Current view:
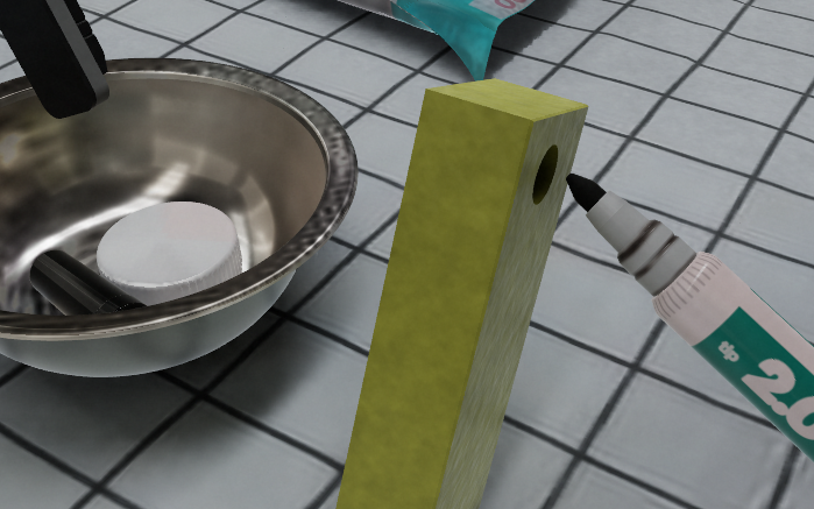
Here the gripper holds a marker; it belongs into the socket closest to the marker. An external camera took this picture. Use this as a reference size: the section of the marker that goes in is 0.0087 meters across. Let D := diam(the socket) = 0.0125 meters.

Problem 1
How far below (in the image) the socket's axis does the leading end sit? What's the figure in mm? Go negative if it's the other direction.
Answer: -1
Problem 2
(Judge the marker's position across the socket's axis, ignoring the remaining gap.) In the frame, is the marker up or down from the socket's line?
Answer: It's up from the line in the frame.
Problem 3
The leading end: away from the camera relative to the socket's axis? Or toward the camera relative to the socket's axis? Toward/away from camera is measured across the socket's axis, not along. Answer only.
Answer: away
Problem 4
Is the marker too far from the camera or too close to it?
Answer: Too far from the camera, by 2 mm.
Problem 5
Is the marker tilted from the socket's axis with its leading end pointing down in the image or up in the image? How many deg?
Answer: up, 25°
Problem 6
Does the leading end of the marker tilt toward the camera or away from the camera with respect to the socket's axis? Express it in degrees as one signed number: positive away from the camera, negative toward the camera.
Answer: -11
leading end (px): (568, 175)
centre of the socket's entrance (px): (545, 174)
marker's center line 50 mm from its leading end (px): (755, 350)
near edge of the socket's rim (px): (537, 172)
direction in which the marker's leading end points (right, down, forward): [-0.71, -0.69, 0.11]
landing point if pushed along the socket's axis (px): (550, 169)
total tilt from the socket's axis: 28°
